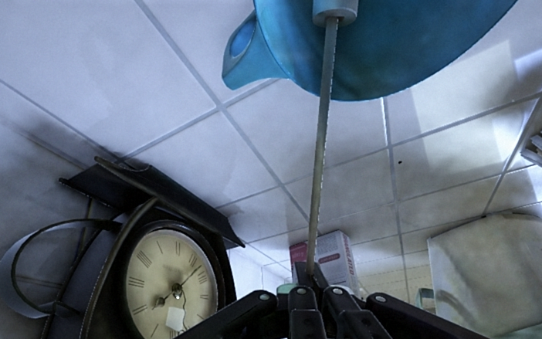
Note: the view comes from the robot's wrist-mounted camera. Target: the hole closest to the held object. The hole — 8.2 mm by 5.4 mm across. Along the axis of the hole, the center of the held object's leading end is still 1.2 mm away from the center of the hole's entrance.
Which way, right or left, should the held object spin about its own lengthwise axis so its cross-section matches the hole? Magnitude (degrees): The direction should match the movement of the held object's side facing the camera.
Unclear from this view: somewhere between 10 degrees right and 52 degrees right. I'd look again from closer, or from another side.

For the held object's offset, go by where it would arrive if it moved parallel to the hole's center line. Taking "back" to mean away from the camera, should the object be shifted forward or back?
back

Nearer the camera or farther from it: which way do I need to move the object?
Farther from it.

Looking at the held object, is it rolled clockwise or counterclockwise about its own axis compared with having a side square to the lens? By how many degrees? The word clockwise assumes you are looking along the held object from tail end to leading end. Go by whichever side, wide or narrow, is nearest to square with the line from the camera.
Unclear from this view: probably between 4 degrees counterclockwise and 46 degrees counterclockwise. I'd look again from closer, or from another side.

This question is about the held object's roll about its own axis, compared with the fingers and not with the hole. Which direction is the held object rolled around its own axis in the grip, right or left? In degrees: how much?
Hard to tell from this view: somewhere between 26 degrees left and 16 degrees right. I'd look again from closer, or from another side.

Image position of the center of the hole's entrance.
(333, 19)

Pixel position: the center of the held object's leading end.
(332, 18)

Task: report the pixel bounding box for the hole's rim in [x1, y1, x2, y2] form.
[323, 16, 345, 22]

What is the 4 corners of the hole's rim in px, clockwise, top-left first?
(325, 16), (345, 16), (341, 22), (323, 21)

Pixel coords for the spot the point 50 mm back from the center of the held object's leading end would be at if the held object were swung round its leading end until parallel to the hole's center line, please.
(321, 144)
